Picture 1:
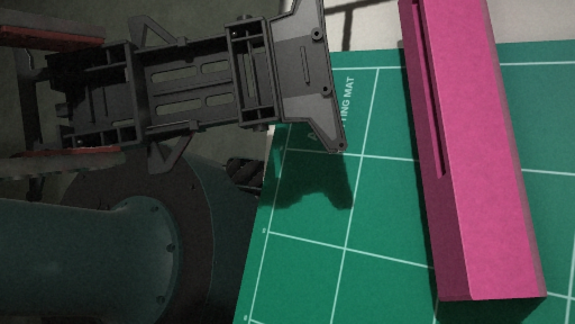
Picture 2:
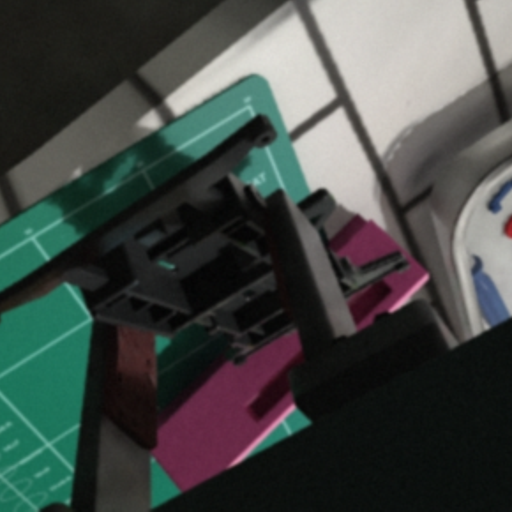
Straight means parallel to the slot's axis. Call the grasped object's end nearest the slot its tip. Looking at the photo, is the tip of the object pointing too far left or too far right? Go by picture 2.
It's pointing too far right.
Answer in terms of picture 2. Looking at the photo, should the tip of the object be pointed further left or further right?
It should be pointed further left.
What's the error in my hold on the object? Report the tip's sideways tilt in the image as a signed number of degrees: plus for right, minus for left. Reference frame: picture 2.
10°
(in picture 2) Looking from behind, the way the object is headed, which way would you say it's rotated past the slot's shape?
Clockwise.
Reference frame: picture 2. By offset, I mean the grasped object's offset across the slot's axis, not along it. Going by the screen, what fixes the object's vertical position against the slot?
Bring it lower
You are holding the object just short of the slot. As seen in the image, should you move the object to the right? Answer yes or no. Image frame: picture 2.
No
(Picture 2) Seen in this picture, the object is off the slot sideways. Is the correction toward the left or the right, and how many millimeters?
Toward the left, 7 mm
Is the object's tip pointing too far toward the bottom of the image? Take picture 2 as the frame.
Yes
